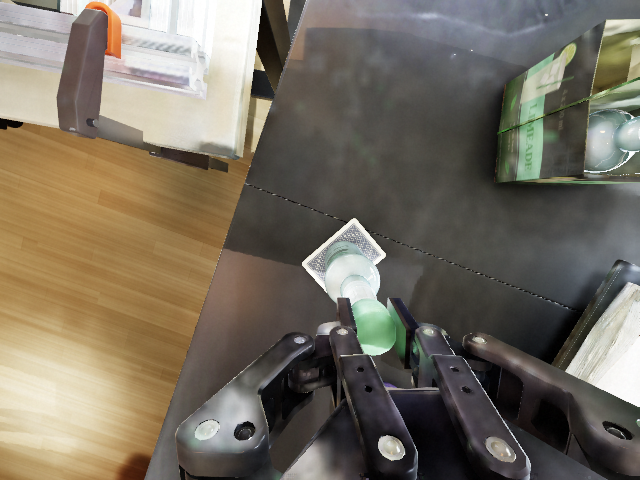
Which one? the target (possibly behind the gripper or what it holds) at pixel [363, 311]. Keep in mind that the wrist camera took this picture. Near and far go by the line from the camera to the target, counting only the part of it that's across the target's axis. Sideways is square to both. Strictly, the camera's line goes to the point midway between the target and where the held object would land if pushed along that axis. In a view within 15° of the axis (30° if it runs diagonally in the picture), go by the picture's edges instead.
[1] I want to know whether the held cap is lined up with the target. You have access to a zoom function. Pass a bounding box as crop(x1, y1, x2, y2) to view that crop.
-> crop(310, 270, 410, 370)
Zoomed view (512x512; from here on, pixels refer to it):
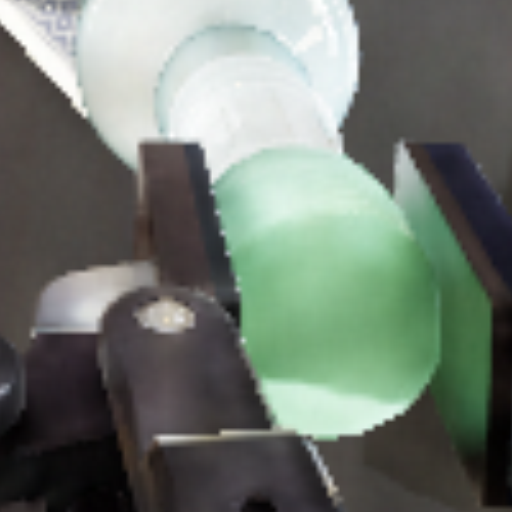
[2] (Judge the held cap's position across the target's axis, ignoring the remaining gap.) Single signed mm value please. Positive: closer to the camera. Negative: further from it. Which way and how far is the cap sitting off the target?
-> 2
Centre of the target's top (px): (276, 211)
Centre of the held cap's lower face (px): (292, 244)
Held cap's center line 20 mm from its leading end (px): (324, 316)
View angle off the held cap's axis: 23.3°
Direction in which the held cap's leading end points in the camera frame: [0.00, -0.10, 1.00]
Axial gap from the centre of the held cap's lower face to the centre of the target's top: 14 mm
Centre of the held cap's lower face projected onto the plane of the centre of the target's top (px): (273, 197)
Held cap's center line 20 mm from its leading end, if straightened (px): (324, 326)
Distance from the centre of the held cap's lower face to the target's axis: 2 mm
